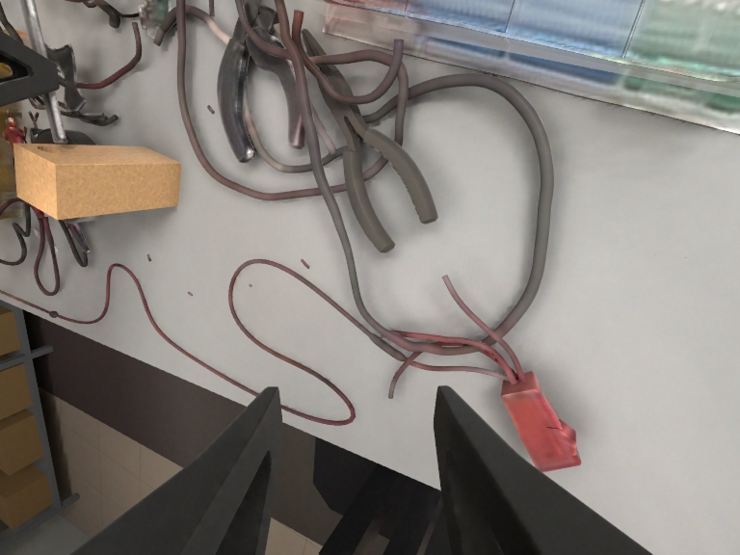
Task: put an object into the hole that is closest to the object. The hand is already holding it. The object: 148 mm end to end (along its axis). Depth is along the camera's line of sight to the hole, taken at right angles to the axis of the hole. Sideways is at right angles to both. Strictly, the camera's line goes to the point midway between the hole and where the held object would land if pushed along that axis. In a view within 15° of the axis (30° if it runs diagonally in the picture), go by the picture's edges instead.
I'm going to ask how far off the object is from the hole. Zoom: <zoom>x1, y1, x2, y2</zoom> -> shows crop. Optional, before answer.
<zoom>20, 80, 120, 180</zoom>
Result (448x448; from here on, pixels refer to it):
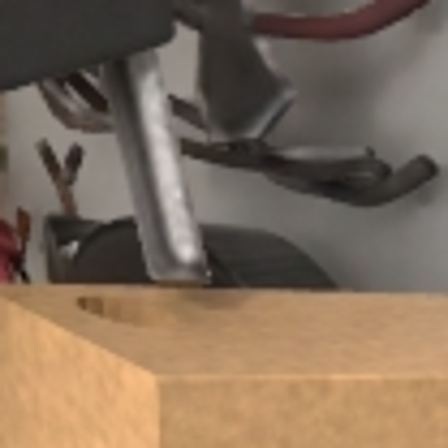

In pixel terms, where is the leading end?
[181, 287]

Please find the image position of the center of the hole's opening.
[126, 311]

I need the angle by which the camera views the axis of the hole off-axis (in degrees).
75.8

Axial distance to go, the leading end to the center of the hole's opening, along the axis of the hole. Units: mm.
2.7 mm

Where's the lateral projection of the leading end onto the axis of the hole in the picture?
[125, 292]

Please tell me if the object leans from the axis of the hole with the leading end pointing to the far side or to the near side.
Near side

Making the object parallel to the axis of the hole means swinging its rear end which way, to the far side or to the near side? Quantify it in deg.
7.8° to the near side

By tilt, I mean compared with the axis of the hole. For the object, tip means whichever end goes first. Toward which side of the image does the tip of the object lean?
Right

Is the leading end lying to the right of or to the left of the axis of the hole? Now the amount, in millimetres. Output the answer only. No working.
6.3 mm right

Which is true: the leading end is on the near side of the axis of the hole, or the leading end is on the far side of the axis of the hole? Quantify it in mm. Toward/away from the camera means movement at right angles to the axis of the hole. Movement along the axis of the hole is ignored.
Can't tell exactly from this view: probably between 5.0 mm to the far side and 16.0 mm to the far side. I'd look again from closer, or from another side.
